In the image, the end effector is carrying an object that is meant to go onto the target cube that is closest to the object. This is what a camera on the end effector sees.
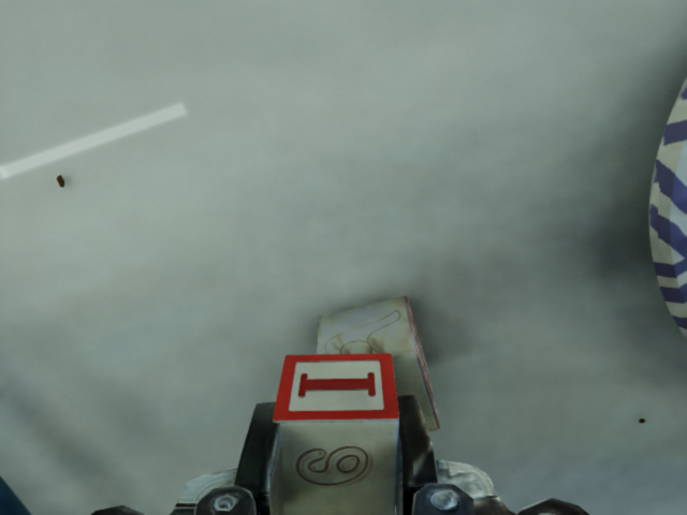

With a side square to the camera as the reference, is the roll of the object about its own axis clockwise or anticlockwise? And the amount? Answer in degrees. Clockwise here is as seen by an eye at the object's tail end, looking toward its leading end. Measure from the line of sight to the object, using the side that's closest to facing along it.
1 degree anticlockwise

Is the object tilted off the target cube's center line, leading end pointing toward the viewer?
No

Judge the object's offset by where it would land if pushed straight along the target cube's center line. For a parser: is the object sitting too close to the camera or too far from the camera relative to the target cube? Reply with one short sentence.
It is too close to the camera.

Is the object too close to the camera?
Yes.

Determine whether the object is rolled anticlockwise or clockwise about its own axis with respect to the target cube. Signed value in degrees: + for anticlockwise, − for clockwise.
-17

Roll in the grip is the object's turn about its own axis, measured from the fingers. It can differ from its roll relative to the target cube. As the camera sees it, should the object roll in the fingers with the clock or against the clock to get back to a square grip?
against the clock

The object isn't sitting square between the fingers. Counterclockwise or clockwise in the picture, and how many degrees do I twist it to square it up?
Counterclockwise, 2°

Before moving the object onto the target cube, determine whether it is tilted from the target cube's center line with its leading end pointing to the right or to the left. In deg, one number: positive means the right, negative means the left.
0

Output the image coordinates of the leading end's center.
[338, 399]

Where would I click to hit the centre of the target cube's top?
[379, 403]

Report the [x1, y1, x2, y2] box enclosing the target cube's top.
[314, 350, 441, 452]

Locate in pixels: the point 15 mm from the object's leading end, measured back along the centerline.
[338, 433]

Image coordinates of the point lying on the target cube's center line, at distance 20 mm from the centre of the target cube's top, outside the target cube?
[384, 454]

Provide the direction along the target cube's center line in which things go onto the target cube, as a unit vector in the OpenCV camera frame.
[-0.01, -0.44, 0.90]

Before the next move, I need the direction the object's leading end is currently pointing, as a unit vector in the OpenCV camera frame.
[0.00, -0.37, 0.93]

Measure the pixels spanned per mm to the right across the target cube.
3.4

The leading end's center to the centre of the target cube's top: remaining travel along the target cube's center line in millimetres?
2.4 mm

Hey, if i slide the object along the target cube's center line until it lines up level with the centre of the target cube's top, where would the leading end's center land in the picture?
[338, 394]

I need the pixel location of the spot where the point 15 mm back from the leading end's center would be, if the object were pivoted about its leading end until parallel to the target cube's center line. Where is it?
[338, 436]
